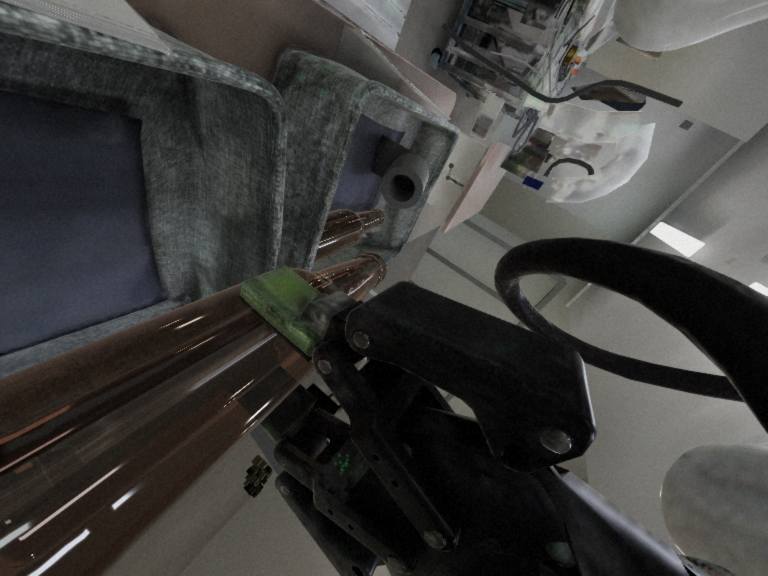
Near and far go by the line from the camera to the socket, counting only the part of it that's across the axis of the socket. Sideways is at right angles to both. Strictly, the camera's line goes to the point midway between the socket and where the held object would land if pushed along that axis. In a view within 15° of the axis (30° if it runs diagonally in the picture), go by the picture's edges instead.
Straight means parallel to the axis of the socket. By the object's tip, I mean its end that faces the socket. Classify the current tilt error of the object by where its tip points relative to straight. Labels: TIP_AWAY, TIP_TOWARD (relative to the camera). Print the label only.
TIP_AWAY
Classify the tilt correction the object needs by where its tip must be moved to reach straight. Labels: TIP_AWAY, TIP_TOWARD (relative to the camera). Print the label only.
TIP_TOWARD
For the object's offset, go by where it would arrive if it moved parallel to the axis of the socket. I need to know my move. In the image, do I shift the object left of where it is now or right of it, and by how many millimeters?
Left of it, 10.7 mm
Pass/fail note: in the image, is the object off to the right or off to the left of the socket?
Off to the right
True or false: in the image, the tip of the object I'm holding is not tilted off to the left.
True
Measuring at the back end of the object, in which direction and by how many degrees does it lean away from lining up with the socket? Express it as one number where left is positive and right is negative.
+16°
